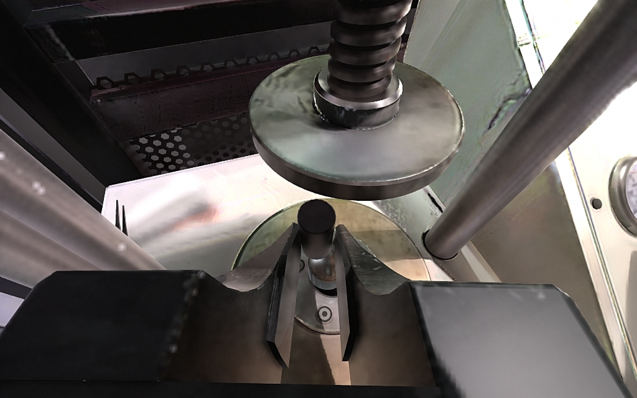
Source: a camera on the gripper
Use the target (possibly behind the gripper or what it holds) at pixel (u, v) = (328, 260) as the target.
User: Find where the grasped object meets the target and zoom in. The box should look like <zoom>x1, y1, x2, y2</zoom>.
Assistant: <zoom>250, 150, 380, 280</zoom>
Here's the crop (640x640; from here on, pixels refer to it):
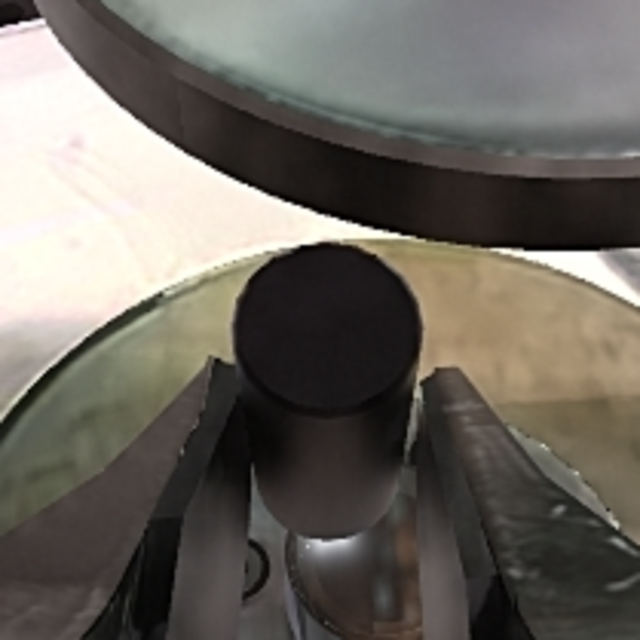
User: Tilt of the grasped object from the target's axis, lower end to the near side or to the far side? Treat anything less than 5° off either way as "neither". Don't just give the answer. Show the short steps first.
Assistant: If it were straight, the grasped object would be seen about 26° from end-on
It's seen about 17° from end-on
Its top leans 26 - 17 = 9° to the near side, so its lower end points to the far side
=> far side
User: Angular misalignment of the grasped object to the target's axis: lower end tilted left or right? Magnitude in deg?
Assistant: 0°
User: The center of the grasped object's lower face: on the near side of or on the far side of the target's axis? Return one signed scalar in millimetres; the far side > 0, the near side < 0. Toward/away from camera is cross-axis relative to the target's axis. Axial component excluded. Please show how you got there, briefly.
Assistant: Lower end at (327, 470), target at (384, 545)
Gap along the axis ≈ 4.3 mm
Pushed straight on, it lands at (327, 485)
Its miss has a component of 55.6 px to the far side
Scale that way ≈ 7.5 px/mm
Offset = 55.6 / 7.5 = 7.4 mm
=> 7.4
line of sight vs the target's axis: 23°
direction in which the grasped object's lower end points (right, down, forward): [0.00, 0.46, 0.89]
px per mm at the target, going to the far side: 7.7
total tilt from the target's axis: 9°
